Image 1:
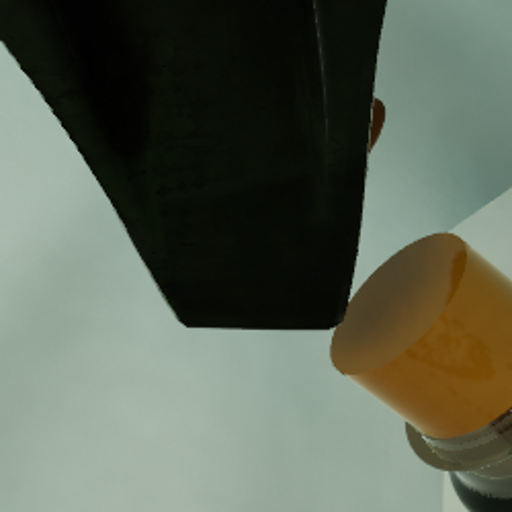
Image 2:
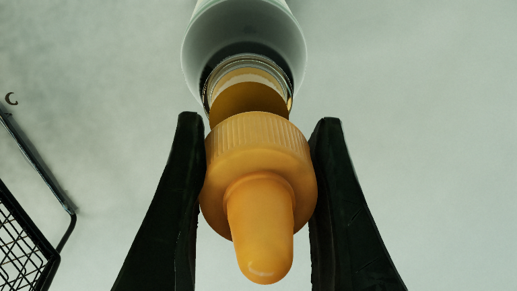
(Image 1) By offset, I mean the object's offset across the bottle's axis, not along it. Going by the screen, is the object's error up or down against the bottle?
The error is up on the screen.

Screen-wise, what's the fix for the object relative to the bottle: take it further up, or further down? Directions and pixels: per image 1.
Take it further down on the screen.

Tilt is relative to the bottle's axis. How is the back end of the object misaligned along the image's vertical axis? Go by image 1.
Tilted up

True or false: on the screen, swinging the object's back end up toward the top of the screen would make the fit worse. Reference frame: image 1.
True

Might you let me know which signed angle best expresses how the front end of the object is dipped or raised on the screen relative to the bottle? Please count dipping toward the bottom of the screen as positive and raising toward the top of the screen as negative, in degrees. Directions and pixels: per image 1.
+2°
